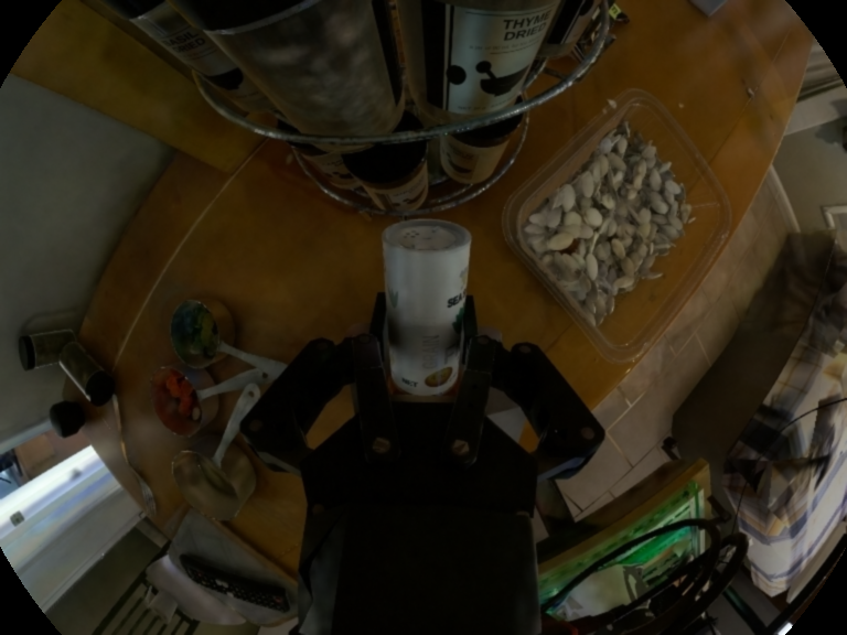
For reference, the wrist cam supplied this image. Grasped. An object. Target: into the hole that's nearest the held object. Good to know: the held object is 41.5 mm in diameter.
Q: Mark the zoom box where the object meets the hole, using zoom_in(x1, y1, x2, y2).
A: zoom_in(260, 220, 550, 510)
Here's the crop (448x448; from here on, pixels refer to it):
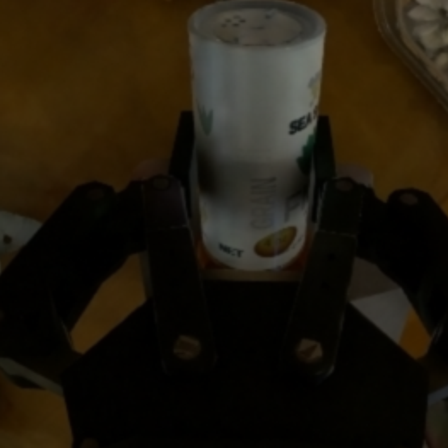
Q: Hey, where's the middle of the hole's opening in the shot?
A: (254, 248)
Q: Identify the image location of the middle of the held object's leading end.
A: (253, 236)
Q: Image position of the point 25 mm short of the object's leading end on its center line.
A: (254, 188)
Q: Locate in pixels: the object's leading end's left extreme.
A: (201, 235)
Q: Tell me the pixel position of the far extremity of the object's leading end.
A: (254, 201)
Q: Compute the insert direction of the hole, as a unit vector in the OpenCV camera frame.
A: [-0.01, 0.85, 0.53]
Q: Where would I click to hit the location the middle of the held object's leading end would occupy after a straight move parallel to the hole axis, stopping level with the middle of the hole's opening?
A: (253, 239)
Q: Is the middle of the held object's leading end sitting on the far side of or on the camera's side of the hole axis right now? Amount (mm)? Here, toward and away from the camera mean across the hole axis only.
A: 5 mm to the far side
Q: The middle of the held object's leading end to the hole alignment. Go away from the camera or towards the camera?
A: towards
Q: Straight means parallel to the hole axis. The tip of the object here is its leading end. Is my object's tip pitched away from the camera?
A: Yes.
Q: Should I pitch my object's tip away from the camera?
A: No.
